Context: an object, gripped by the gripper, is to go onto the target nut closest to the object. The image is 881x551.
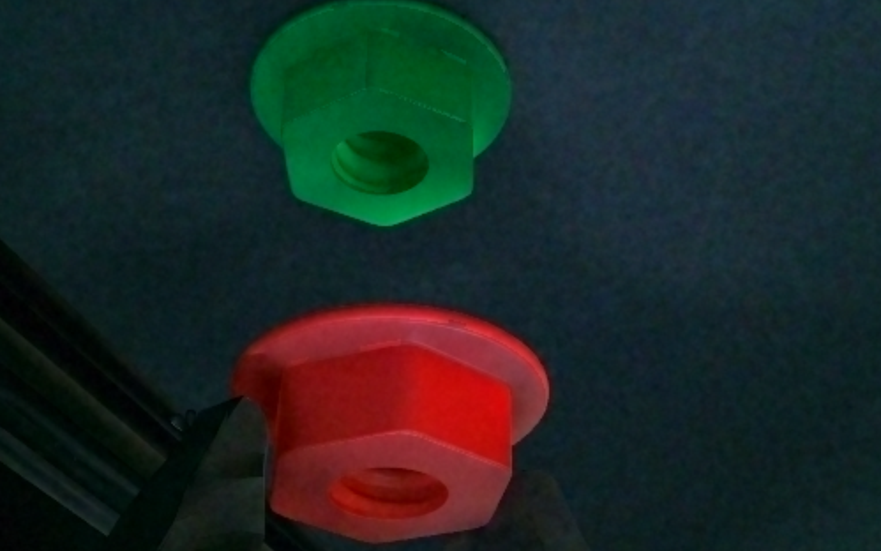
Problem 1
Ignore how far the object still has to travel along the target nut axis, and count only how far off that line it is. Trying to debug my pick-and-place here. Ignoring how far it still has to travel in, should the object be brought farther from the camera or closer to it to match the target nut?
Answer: Farther
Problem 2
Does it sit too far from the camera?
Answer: No.
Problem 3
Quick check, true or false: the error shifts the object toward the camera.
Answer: True
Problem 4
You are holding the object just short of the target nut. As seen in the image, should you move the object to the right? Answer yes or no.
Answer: No
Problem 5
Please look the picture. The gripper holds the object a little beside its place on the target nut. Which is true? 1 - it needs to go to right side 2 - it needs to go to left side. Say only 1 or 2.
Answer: 2
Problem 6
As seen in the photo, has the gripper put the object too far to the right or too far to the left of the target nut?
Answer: It has put it too far to the right.
